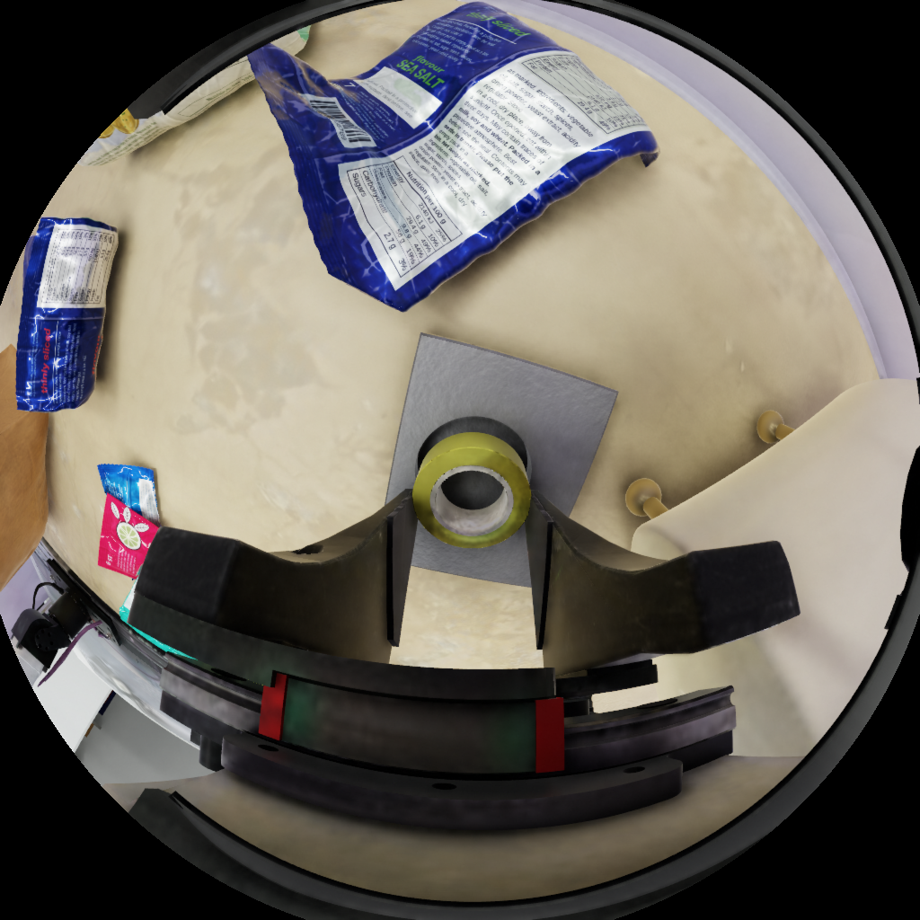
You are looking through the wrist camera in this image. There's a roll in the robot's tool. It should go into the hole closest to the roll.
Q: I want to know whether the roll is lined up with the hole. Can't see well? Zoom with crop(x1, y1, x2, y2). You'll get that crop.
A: crop(320, 380, 540, 600)
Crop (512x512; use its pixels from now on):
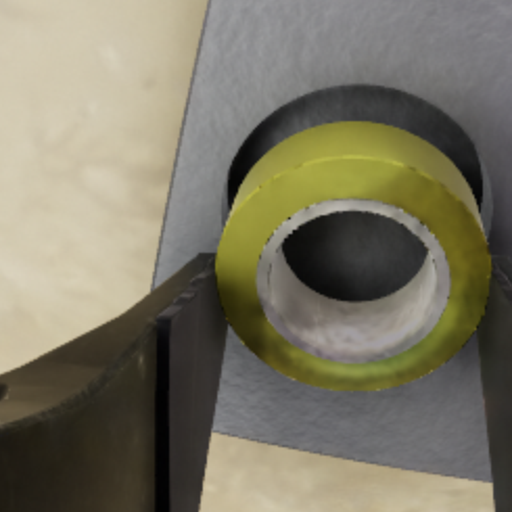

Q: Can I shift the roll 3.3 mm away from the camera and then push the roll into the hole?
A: No. That move goes the wrong way. Swing the roll's back end 3° right and 3° towards the camera, pivoting on its leading end. Move the roll 3.3 mm towards the camera. Then slide it straight in.
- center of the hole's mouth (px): (357, 217)
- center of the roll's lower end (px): (355, 239)
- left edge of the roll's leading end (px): (231, 246)
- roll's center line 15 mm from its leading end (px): (353, 280)
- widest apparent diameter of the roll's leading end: 250 px
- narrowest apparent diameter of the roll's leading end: 220 px
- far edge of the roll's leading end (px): (363, 341)
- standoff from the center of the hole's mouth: 2.7 mm
